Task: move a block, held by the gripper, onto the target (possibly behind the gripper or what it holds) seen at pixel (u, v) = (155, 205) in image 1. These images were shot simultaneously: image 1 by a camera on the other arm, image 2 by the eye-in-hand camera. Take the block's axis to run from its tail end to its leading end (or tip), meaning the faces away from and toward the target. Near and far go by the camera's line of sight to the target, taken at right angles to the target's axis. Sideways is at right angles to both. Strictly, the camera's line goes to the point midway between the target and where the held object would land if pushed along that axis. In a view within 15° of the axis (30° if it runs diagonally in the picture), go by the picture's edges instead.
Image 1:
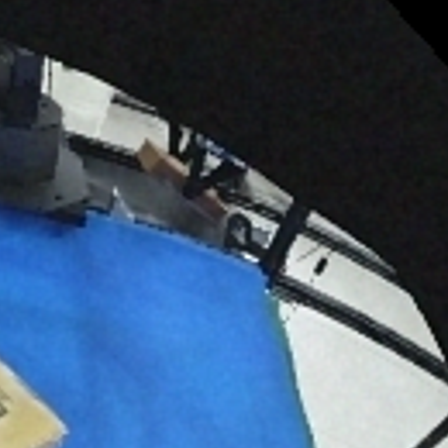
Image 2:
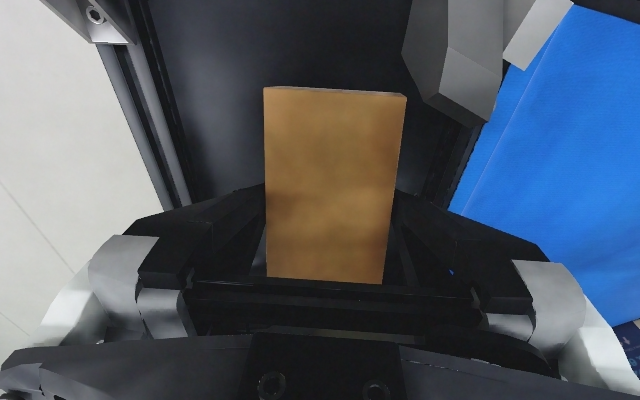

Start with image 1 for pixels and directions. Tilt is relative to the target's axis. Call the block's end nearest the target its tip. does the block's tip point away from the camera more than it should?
no

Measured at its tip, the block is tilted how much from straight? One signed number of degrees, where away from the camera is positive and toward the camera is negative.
-16°

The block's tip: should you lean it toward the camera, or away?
away

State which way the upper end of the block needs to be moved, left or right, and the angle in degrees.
Left, 16 degrees

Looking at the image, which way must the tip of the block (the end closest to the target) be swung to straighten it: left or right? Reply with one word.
right

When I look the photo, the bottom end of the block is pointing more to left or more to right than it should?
left

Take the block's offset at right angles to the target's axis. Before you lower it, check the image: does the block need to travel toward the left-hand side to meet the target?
Yes

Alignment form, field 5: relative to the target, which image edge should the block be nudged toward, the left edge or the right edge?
Left edge

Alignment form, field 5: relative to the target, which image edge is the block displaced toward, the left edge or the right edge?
Right edge
